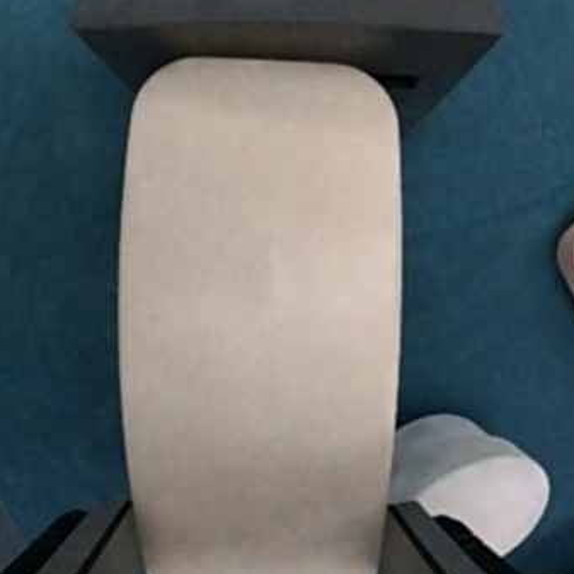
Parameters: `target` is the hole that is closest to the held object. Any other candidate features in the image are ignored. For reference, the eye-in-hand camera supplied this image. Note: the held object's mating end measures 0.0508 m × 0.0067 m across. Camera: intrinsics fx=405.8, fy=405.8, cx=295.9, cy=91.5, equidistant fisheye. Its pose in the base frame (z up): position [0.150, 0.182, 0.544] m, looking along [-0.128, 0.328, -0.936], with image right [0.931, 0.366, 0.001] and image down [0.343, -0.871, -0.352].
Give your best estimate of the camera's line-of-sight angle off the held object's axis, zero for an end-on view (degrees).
67.1
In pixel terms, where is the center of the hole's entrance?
[303, 80]
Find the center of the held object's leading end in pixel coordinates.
[267, 63]
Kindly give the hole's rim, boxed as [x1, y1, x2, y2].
[181, 71, 424, 88]
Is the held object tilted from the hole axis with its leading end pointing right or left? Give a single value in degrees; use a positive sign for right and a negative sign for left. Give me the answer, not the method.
0.2
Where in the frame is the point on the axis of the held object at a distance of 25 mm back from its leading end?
[262, 192]
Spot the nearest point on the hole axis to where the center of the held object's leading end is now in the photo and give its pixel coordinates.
[303, 82]
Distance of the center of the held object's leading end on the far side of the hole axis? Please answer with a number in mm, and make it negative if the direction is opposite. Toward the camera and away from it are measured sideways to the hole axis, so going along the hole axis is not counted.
-9.7
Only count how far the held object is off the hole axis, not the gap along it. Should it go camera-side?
No.
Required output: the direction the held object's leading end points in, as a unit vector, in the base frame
[-0.35, 0.94, 0.03]
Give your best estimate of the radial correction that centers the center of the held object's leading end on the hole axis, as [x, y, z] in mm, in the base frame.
[6.7, 2.5, -10.0]
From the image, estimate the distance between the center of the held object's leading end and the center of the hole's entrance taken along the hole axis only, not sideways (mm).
0.5
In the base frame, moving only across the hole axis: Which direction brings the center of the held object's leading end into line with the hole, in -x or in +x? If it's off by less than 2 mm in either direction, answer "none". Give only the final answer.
+x
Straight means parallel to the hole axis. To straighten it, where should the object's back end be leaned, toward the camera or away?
It should be leaned toward the camera.
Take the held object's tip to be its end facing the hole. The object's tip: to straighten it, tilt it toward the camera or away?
Away, by 1.7°.
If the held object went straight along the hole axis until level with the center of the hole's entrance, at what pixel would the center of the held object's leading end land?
[267, 60]
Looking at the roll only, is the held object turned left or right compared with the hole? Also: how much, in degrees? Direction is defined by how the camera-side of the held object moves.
4.9° right
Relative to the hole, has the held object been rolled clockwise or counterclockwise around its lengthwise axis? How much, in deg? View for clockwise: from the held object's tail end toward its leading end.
4.9° clockwise
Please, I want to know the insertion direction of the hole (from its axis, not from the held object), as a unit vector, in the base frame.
[-0.35, 0.94, 0.00]
